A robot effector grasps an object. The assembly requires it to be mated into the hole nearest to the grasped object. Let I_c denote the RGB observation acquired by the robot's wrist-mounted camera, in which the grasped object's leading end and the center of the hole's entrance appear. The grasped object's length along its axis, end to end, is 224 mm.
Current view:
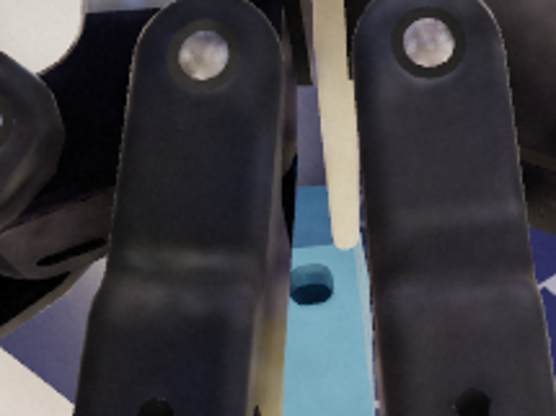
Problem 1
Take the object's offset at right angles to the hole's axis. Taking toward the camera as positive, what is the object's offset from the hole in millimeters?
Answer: 2.0 mm

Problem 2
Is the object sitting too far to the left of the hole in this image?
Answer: No
